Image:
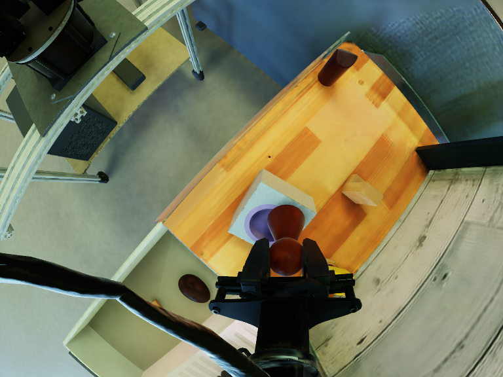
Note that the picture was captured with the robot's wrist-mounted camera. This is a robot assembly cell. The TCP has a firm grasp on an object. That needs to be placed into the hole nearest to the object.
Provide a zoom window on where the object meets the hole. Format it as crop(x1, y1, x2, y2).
crop(220, 150, 350, 280)
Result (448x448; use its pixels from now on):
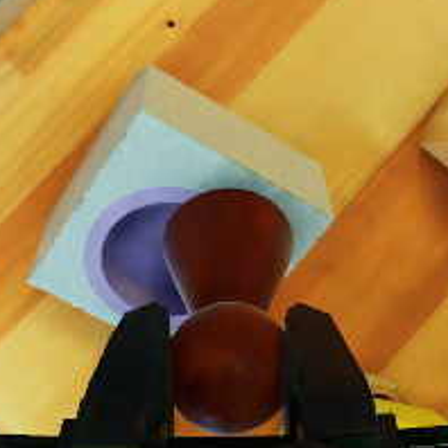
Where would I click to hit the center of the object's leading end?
(228, 243)
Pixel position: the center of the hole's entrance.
(168, 261)
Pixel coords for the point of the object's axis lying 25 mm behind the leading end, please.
(228, 293)
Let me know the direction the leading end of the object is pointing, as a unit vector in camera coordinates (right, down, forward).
[0.12, -0.41, 0.90]
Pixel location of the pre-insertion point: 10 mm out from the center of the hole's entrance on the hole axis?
(167, 280)
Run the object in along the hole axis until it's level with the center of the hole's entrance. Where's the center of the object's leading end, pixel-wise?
(228, 240)
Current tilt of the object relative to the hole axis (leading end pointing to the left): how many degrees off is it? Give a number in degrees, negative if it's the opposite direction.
-1
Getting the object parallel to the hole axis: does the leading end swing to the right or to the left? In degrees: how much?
Left, 1 degree
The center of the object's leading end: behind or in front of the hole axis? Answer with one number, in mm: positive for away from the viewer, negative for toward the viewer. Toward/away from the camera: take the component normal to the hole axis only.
-8.0
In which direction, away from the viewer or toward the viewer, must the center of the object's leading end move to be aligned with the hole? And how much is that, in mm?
Away, 8.0 mm
